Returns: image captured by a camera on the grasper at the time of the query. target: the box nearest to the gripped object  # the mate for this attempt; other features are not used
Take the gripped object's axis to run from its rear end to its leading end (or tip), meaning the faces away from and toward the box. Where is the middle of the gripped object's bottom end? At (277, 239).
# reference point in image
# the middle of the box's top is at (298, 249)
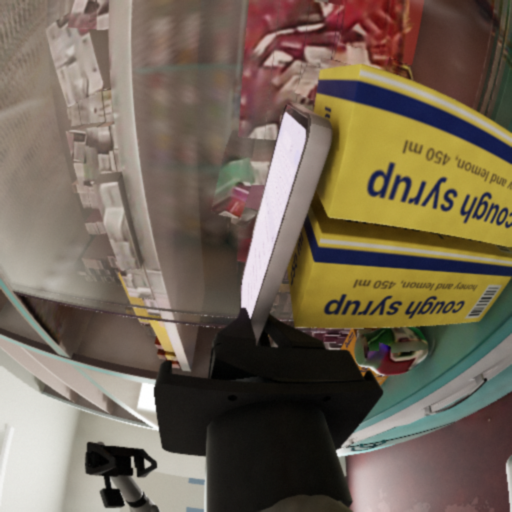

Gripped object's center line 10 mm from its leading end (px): (262, 237)
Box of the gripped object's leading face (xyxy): [251, 105, 339, 356]
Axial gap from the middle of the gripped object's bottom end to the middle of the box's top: 12.6 mm
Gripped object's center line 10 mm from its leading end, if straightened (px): (262, 238)
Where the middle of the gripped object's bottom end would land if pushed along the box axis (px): (296, 241)
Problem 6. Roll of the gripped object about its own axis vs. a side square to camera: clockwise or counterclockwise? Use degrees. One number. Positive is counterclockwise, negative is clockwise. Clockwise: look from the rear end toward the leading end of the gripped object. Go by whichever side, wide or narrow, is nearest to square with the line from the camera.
-34
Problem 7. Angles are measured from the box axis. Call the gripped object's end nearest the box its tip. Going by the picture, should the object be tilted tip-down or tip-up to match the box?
tip-up
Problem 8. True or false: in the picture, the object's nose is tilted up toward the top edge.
False
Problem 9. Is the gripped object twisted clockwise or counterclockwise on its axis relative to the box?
Clockwise
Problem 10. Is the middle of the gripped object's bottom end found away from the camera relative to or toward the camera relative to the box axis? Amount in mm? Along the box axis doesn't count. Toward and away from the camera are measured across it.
Unclear from this view: probably between 2.0 mm away and 15.0 mm away. A closer look or another angle would help.
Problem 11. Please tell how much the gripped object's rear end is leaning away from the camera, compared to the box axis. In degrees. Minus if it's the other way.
-6
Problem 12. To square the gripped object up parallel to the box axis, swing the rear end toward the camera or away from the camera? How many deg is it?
6° away
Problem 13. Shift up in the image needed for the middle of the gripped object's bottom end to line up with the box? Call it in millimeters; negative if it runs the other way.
-5.4
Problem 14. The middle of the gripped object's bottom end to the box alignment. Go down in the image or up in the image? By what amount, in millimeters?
5.4 mm down
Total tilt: 7°
